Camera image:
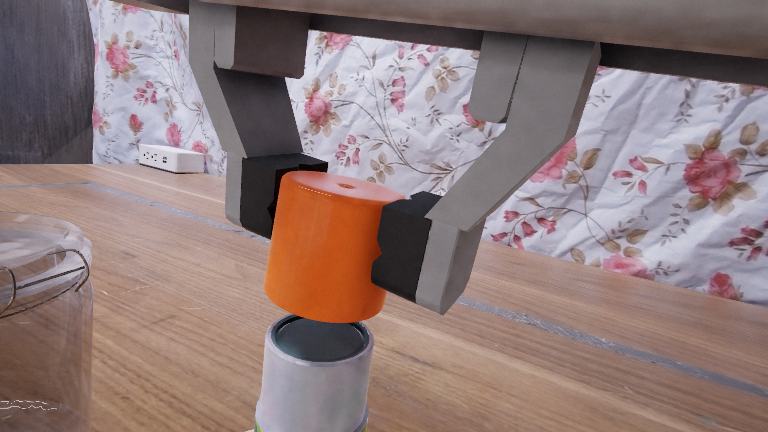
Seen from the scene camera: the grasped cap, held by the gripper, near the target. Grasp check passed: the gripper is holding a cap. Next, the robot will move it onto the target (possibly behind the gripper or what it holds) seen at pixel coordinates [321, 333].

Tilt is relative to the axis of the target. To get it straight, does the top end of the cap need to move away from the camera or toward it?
Away

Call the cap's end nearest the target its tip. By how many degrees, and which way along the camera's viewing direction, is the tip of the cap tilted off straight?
2° away from the camera

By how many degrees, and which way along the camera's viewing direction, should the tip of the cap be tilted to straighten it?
2° toward the camera

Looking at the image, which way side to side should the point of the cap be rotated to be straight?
Right

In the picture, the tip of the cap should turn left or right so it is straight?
right
